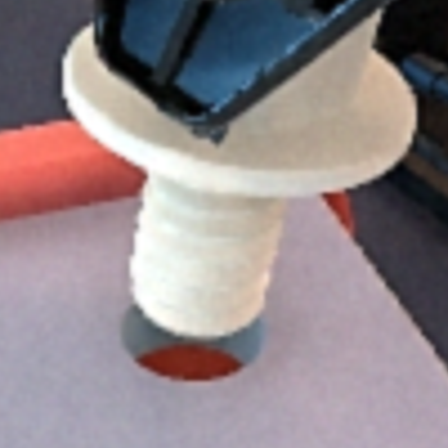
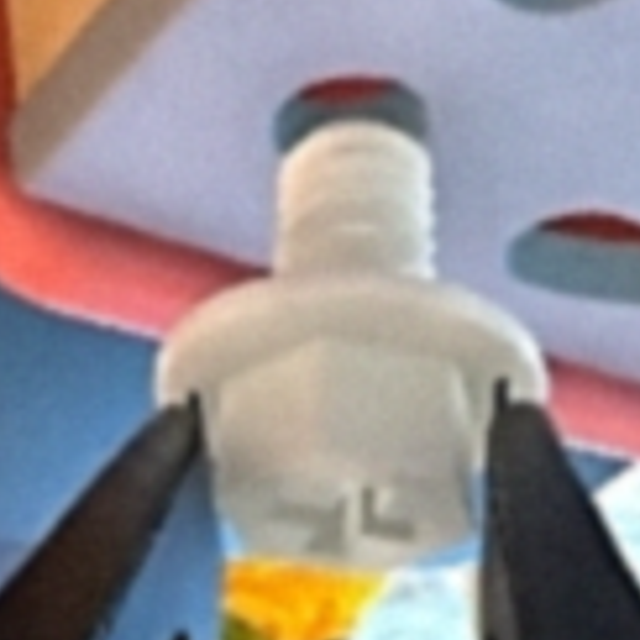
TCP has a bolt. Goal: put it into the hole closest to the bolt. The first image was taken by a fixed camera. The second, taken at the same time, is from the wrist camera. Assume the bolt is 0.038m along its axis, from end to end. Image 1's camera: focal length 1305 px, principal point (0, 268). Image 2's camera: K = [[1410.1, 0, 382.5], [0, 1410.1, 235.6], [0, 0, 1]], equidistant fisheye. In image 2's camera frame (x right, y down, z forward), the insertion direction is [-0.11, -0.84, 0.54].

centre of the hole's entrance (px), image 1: (191, 330)
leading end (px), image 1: (192, 307)
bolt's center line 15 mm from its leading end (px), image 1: (217, 189)
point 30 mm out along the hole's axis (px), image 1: (197, 92)
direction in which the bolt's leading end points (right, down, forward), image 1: [-0.07, 0.79, 0.60]
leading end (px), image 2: (360, 157)
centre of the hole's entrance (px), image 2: (350, 127)
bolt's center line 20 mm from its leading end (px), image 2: (356, 332)
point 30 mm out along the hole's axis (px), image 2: (384, 406)
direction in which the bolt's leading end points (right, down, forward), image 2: [0.01, -0.79, 0.61]
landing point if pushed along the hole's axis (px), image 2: (356, 124)
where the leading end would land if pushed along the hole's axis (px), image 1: (191, 334)
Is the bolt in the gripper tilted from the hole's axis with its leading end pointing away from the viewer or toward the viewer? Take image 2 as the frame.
away
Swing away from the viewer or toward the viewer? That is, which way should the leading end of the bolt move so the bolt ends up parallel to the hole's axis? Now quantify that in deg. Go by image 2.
toward, 6°
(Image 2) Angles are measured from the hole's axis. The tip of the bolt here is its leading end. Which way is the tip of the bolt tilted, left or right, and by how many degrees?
Right, 6 degrees
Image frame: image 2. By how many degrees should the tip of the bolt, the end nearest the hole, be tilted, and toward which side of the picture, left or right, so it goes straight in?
6° to the left
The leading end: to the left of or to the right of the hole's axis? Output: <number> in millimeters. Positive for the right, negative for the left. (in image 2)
1
